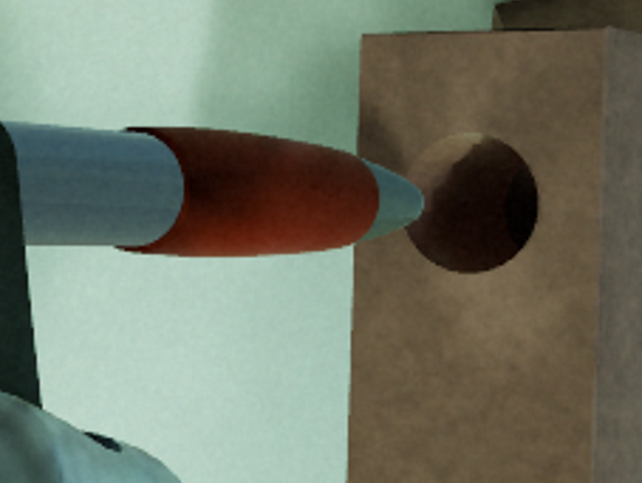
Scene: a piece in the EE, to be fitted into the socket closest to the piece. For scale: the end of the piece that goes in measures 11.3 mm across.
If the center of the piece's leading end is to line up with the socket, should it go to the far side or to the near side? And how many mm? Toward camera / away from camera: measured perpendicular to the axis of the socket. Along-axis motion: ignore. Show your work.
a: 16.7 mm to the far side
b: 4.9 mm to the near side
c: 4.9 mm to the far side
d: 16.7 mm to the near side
Leading end at [405, 203], socket at [468, 203]
Gap along the axis ≈ 4.4 mm
Pushed straight in, it lands at [423, 203]
Its miss has a component of 44.7 px to the far side
Scale that way ≈ 9.08 px/mm
Offset = 44.7 / 9.08 = 4.9 mm
Answer: b
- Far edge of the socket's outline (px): [400, 199]
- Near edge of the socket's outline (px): [538, 207]
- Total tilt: 0°
